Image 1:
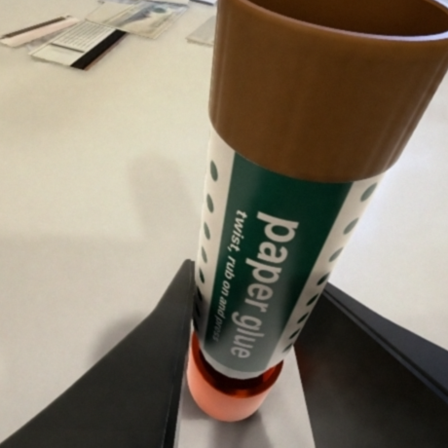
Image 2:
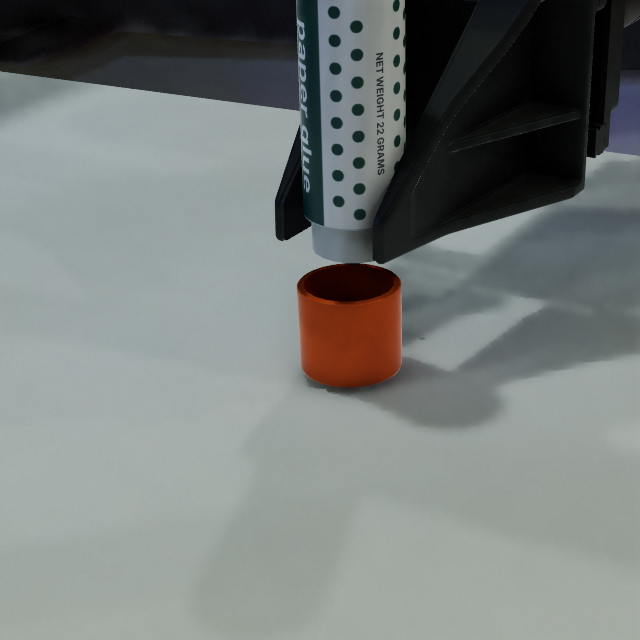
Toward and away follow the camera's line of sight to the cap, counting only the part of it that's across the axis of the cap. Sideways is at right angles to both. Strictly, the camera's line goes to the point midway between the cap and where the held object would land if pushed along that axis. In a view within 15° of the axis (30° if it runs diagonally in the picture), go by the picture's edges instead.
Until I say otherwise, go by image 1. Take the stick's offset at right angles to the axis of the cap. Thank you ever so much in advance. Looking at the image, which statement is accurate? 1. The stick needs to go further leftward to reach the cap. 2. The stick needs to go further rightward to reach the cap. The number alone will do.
2

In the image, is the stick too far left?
Yes

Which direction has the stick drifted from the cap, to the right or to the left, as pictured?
It has drifted to the left.

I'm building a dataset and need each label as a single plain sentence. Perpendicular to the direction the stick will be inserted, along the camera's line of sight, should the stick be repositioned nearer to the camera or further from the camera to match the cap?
It should be repositioned further from the camera.

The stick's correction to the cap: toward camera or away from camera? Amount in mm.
Away from camera, 2.0 mm.

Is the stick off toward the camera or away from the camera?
toward the camera
